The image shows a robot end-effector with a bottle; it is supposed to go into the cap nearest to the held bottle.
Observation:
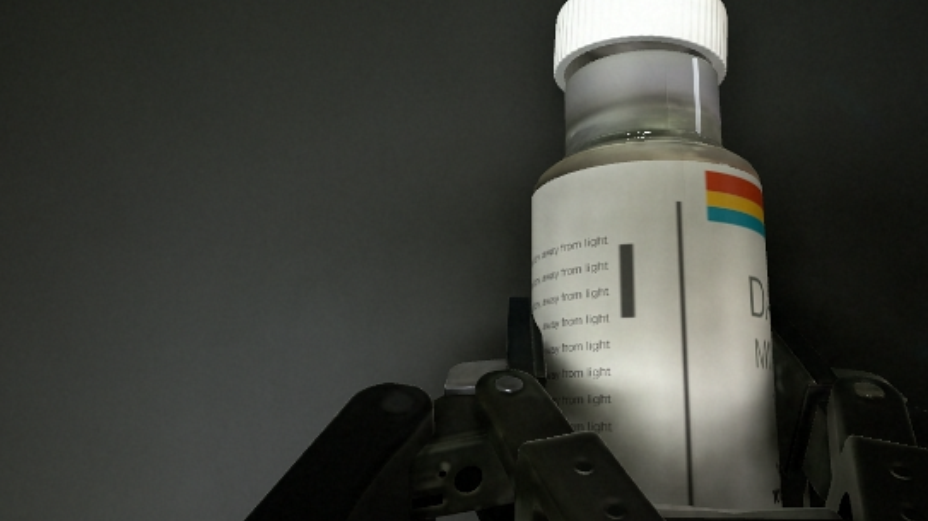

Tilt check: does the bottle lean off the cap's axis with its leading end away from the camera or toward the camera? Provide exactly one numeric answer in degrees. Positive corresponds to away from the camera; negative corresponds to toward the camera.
1
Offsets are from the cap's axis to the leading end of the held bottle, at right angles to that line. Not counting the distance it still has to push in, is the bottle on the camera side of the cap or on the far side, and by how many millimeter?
On the camera side, 2 mm.
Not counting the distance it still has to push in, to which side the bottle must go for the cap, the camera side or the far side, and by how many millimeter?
To the far side, 2 mm.
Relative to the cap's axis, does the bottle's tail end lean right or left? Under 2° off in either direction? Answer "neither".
Right
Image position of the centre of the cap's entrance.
(638, 77)
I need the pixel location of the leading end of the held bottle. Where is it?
(640, 87)
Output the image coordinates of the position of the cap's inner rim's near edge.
(639, 40)
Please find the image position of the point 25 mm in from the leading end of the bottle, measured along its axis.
(643, 191)
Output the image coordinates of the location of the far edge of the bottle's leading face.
(639, 118)
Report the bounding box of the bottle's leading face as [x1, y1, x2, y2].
[564, 49, 718, 118]
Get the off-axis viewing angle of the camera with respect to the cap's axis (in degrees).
65°
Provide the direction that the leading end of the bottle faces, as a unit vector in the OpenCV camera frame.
[0.00, -0.98, 0.18]
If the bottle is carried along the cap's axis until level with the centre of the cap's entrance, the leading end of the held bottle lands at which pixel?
(640, 73)
